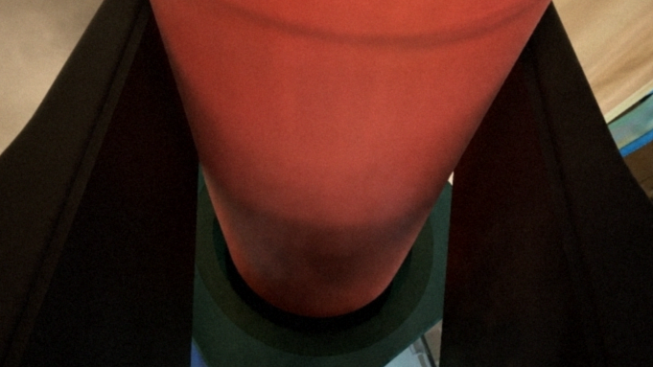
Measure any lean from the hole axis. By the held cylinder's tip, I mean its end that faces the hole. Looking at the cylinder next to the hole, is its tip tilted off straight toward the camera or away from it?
Its tip is tilted off toward the camera.
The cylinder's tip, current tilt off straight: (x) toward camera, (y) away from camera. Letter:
x
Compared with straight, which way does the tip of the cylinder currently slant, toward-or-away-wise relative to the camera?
Toward the camera
